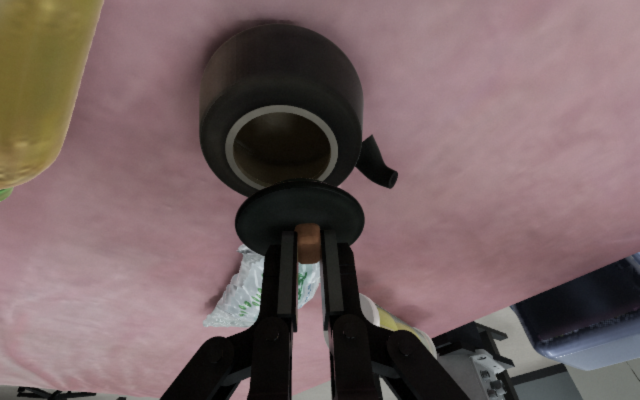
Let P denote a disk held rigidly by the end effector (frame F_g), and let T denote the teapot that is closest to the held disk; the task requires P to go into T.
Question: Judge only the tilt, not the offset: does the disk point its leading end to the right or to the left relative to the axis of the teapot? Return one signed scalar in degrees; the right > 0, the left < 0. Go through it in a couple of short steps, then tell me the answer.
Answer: Leading end at x=300, y=207
20 mm back along its center line: x=301, y=241
If it were straight, that would be at x=301, y=240
The difference has a component of 0.3 px to the right
At about 2.22 px/mm, that's 0.3 / 2.22 = 0.1 mm
Its back end leans asin(0.1 / 20) = 0° that way
Answer: 0
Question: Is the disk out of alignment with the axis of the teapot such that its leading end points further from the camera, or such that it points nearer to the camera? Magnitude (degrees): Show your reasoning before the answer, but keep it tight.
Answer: Leading end at x=300, y=207
20 mm back along its center line: x=301, y=241
If it were straight, that would be at x=301, y=240
The difference has a component of 1.2 px further from the camera
At about 1.32 px/mm, that's 1.2 / 1.32 = 0.9 mm
Its back end leans asin(0.9 / 20) = 3° that way, so its leading end points nearer to the camera
Answer: 3° nearer
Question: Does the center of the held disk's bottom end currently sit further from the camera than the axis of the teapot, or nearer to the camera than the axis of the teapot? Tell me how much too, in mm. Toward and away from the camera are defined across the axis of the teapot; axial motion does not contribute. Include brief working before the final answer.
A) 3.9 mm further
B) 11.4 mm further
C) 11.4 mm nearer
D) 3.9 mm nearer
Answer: Leading end at x=300, y=207, teapot at x=282, y=155
Gap along the axis ≈ 26.3 mm
Pushed straight in, it lands at x=299, y=172
Its miss has a component of 16.4 px further from the camera
Scale that way ≈ 1.44 px/mm
Offset = 16.4 / 1.44 = 11.4 mm
Answer: B
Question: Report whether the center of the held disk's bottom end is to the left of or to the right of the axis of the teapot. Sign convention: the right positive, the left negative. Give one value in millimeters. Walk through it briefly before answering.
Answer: Leading end at x=300, y=207, teapot at x=282, y=155
Gap along the axis ≈ 26.3 mm
Pushed straight in, it lands at x=299, y=172
Its miss has a component of 16.4 px to the right
Scale that way ≈ 1.88 px/mm
Offset = 16.4 / 1.88 = 8.7 mm
Answer: 8.7
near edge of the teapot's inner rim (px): x=281, y=112
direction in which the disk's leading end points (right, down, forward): [-0.07, -0.76, 0.65]
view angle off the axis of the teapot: 39°
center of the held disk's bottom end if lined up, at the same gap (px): x=281, y=191
